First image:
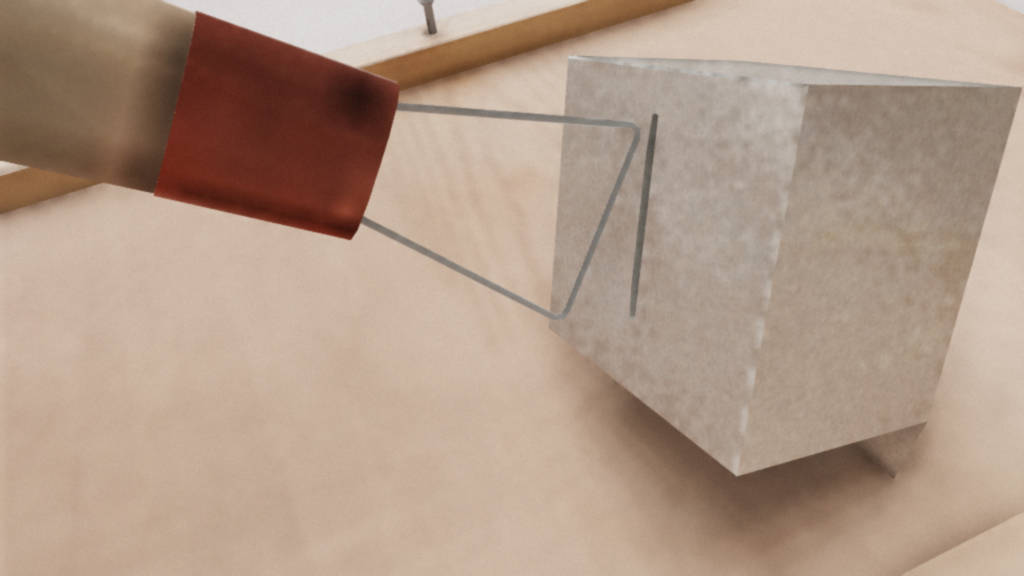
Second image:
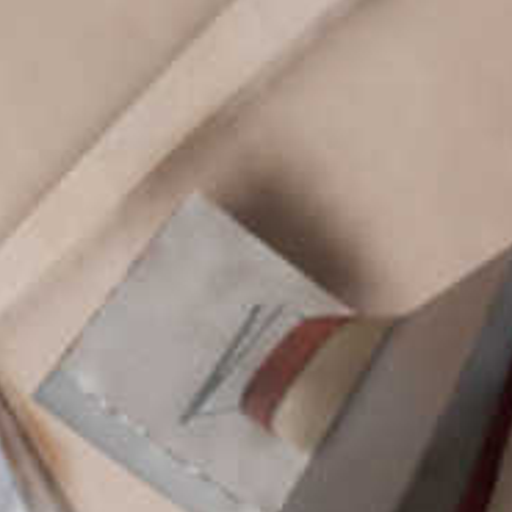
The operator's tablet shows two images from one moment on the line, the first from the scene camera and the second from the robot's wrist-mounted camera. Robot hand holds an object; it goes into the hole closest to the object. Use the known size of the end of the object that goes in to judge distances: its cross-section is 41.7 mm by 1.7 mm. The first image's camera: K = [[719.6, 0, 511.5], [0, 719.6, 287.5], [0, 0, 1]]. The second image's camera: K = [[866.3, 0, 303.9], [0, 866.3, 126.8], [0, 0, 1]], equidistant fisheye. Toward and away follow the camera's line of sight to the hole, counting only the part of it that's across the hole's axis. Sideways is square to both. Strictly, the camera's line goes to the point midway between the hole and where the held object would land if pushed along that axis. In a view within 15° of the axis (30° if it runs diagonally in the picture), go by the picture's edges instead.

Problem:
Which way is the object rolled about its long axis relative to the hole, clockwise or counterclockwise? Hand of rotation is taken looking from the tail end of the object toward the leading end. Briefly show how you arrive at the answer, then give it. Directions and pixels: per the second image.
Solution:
Across its leading end, its midline runs from [191, 414] to [286, 298]
Matched to the hole, that would run from [194, 416] to [283, 296]
So it's rolled about 3° clockwise
Final answer: clockwise

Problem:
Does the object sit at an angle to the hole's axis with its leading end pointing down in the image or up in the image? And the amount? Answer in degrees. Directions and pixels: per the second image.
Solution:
8° up

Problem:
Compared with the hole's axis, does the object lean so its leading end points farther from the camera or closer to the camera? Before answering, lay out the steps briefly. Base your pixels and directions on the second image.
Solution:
Leading end at [239, 356]
50 mm back along its center line: [282, 369]
If it were straight, that would be at [321, 310]
The difference has a component of 58.4 px closer to the camera
At about 4.16 px/mm, that's 58.4 / 4.16 = 14.0 mm
Its tail end leans asin(14.0 / 50) = 16° that way, so its leading end points farther from the camera
Final answer: farther

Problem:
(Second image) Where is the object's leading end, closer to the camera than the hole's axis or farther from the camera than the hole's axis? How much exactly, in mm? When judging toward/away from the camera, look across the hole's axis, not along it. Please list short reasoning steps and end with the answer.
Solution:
The second image: leading end at [239, 356], hole at [222, 362]
The first image: leading end at [603, 228], hole at [642, 221]
Let g be the gap along the axis, d the offset away from the second image's camera, and s the offset downward in the second image
s ≈ 0.7 mm
In the second image it looks 4.6 mm out along the axis: 0.39 g + 0.92 d = 4.6
In the first image it looks 7.5 mm out along the axis: 0.81 g + 0.4 d + 0.43 s = 7.5
Solving: g = 8.1 mm, d = 1.6 mm
Final answer: 1.6 mm farther
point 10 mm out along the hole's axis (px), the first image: [599, 224]
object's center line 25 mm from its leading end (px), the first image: [495, 196]
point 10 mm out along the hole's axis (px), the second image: [235, 355]
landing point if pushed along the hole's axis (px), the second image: [228, 362]
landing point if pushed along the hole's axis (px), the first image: [637, 225]

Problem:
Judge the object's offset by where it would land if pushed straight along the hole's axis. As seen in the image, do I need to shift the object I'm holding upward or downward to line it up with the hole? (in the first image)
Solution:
upward

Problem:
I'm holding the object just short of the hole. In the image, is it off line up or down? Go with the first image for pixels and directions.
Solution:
down
